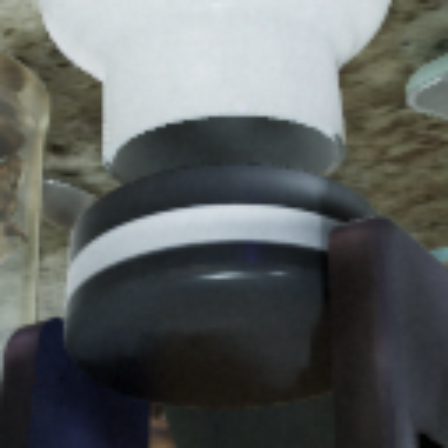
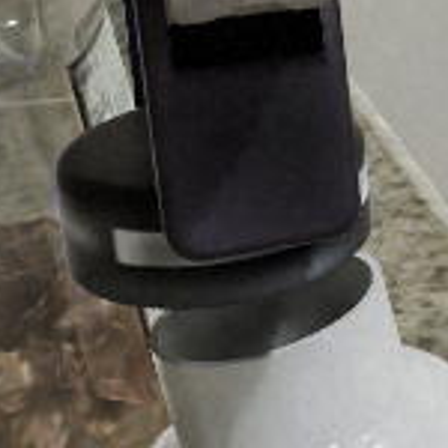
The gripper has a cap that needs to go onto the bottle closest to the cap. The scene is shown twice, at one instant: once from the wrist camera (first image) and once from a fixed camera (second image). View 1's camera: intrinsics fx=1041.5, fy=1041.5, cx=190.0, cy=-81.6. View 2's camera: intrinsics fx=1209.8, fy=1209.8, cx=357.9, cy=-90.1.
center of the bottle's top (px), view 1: (224, 160)
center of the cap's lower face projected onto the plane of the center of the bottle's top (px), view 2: (239, 303)
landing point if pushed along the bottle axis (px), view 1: (223, 171)
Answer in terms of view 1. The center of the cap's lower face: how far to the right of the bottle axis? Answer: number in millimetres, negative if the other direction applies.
0
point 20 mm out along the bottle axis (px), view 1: (234, 320)
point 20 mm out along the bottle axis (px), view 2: (225, 160)
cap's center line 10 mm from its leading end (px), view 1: (230, 319)
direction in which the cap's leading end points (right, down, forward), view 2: [0.08, 0.98, 0.16]
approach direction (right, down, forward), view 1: [-0.04, -0.83, 0.55]
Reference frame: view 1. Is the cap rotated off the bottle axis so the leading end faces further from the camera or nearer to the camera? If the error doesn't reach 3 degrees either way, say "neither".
further
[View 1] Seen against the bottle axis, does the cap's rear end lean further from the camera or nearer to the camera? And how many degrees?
nearer, 10.3 degrees
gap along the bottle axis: 9 mm
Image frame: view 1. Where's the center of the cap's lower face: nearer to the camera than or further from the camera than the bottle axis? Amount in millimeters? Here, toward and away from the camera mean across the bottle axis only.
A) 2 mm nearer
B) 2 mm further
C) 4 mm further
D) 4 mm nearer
C
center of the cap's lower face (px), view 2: (220, 237)
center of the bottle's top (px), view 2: (265, 302)
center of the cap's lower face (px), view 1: (227, 242)
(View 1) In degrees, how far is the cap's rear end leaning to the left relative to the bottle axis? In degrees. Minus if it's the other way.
0.7
